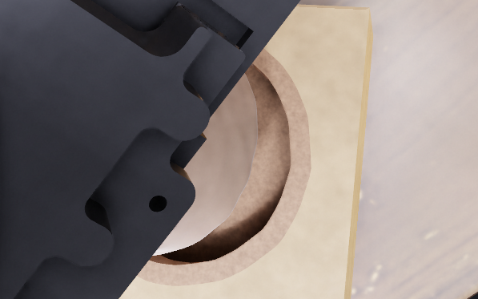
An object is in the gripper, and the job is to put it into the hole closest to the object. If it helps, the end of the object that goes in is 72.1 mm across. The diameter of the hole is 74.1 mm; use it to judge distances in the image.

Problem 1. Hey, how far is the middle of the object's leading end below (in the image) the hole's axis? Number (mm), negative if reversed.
-0.4
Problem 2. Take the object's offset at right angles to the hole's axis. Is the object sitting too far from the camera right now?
Yes
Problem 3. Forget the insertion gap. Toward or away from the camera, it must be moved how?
Toward the camera
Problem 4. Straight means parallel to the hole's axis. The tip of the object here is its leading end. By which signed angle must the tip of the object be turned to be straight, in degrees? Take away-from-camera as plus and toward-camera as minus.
+12°
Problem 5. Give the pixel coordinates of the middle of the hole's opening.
[177, 146]
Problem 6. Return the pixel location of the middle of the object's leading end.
[155, 135]
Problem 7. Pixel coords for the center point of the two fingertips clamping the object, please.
[35, 71]
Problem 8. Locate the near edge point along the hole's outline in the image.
[286, 188]
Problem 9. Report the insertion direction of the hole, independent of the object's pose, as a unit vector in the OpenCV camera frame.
[0.36, 0.28, 0.89]
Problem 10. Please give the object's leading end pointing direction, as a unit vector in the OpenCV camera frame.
[0.55, 0.29, 0.79]
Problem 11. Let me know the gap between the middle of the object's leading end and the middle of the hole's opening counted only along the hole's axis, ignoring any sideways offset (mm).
12.2
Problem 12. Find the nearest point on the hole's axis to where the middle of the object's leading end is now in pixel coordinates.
[165, 141]
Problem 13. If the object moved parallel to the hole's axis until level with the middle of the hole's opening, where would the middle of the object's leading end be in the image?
[167, 140]
